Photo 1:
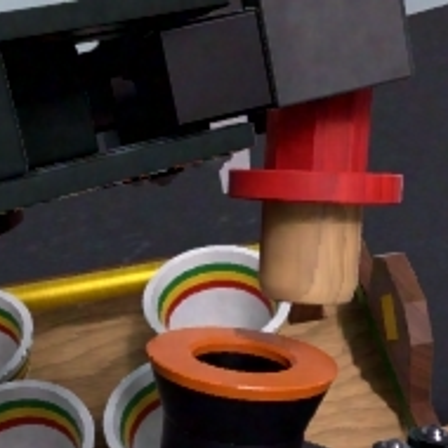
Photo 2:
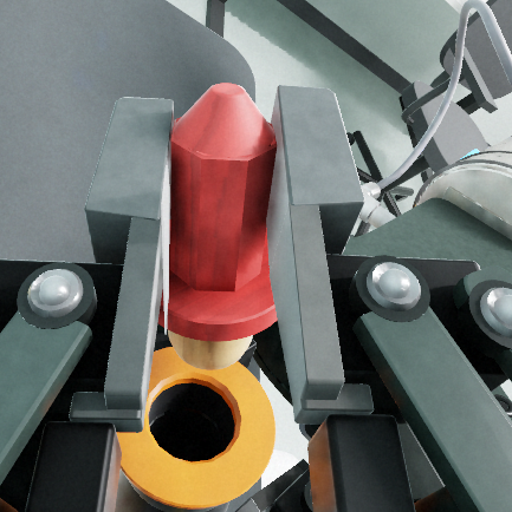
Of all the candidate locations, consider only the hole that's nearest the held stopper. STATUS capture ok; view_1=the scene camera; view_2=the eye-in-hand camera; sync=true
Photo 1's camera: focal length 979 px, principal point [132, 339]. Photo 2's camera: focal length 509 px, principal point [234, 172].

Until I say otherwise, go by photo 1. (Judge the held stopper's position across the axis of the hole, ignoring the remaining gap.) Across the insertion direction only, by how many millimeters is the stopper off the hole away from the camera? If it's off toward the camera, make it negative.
+2 mm
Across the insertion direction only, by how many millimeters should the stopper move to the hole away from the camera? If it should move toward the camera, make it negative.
-2 mm
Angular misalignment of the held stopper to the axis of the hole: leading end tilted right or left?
Right
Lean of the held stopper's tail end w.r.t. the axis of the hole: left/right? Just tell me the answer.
Left
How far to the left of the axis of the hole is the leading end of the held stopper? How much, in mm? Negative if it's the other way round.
-8
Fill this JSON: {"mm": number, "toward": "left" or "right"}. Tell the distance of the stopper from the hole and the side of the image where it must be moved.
{"mm": 8, "toward": "left"}
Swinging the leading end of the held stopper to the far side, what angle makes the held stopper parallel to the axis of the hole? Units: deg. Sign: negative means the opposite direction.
7
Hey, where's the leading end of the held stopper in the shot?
[305, 299]
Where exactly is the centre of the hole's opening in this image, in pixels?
[241, 354]
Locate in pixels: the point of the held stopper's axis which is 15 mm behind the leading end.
[312, 193]
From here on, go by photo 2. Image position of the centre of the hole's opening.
[193, 414]
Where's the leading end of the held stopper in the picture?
[209, 338]
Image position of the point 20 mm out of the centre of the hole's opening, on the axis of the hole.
[216, 331]
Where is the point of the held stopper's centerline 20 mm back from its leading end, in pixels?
[216, 248]
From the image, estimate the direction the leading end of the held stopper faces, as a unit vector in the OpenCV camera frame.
[-0.07, 0.84, 0.54]
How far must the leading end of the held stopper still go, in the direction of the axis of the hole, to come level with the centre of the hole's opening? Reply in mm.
9 mm
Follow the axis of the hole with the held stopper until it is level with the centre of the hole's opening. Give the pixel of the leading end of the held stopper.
[200, 372]
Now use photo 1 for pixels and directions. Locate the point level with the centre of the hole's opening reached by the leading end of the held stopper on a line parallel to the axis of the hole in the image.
[297, 358]
